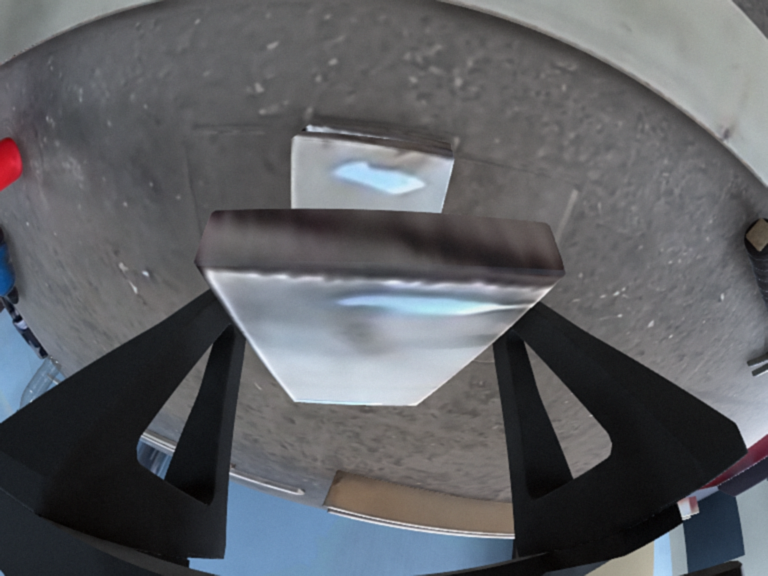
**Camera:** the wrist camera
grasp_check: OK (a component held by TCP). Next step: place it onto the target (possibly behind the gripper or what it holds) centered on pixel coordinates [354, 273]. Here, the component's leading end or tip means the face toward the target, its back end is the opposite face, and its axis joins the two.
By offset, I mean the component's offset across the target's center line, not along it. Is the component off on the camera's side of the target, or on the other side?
the camera's side

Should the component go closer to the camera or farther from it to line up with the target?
Farther

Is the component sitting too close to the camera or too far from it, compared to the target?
Too close

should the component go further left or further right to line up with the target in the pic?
further left

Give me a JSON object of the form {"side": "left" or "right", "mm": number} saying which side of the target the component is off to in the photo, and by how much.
{"side": "right", "mm": 12.9}

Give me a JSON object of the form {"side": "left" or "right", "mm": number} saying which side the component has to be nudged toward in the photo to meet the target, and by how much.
{"side": "left", "mm": 12.9}

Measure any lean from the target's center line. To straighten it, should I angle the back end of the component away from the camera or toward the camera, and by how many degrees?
Toward the camera, 17 degrees

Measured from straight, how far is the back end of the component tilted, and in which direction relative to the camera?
17°, away from the camera

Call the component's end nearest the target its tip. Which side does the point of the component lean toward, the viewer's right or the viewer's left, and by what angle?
The viewer's left, 14°

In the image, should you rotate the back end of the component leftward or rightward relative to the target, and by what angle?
Leftward, 14°

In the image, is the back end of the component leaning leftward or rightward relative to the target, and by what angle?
Rightward, 14°
